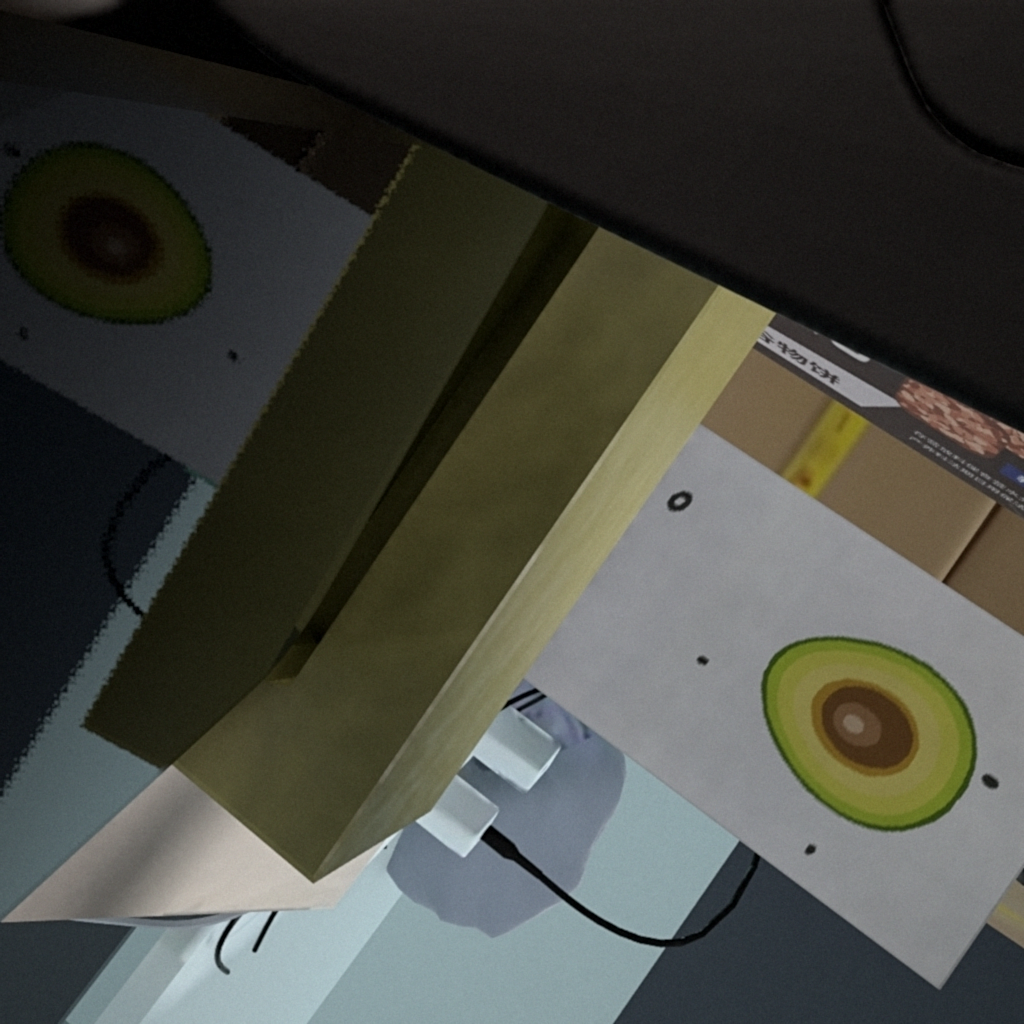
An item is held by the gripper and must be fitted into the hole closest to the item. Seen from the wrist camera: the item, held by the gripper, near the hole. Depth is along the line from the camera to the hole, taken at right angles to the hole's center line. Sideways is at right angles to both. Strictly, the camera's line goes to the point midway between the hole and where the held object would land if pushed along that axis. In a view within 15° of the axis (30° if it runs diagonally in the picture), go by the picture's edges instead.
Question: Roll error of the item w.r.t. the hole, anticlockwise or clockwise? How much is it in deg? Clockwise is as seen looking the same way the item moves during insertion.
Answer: 0 degrees

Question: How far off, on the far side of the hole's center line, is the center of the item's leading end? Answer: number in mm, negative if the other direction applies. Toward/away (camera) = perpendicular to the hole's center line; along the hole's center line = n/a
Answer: -1.8

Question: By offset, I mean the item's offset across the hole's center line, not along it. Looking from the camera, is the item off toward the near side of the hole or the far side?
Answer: Near side

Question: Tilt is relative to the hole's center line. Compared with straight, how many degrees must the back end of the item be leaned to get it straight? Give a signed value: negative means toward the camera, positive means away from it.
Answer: +8°

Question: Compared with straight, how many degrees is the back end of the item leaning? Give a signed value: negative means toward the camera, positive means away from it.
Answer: -8°
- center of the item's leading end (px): (402, 408)
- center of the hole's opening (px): (416, 411)
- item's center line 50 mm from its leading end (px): (207, 514)
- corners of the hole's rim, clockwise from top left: (551, 119), (636, 171), (284, 695), (209, 635)
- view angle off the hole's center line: 20 degrees
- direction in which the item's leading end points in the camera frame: [0.22, -0.25, 0.94]
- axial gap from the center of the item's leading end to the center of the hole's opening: 9.4 mm
